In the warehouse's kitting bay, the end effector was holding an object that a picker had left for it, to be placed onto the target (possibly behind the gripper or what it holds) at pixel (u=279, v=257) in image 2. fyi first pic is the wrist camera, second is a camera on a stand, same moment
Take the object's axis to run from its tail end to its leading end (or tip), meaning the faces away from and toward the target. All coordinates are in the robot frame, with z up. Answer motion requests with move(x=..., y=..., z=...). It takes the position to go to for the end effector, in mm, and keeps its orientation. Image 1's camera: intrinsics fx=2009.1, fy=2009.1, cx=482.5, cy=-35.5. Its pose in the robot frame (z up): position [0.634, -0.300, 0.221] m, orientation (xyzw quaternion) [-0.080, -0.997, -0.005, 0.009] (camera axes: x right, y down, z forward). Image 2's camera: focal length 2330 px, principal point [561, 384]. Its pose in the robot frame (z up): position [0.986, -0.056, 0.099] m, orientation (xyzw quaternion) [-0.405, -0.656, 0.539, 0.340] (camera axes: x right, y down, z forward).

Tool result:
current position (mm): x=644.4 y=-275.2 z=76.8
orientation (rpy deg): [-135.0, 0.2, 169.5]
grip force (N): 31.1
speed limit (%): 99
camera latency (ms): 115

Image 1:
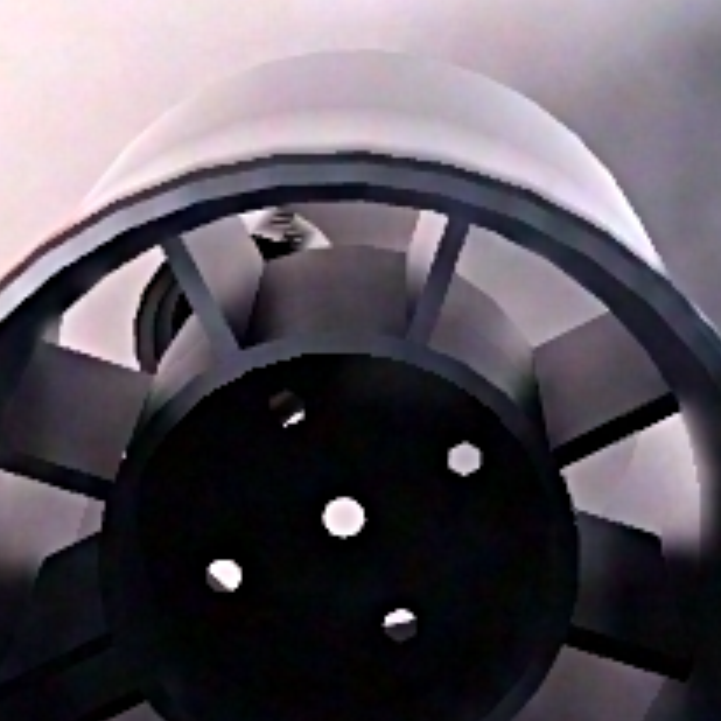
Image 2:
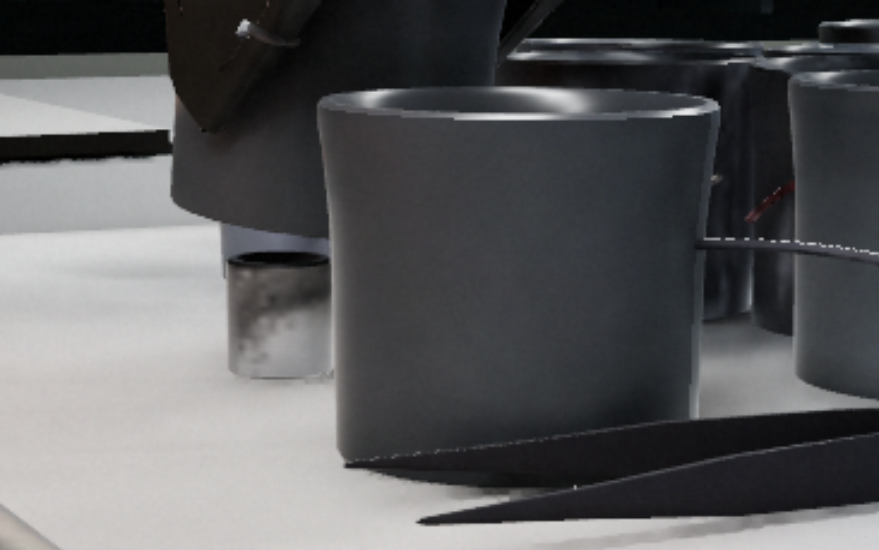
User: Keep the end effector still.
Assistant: move(x=644.4, y=-275.2, z=76.8)
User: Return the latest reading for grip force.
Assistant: 31.1 N
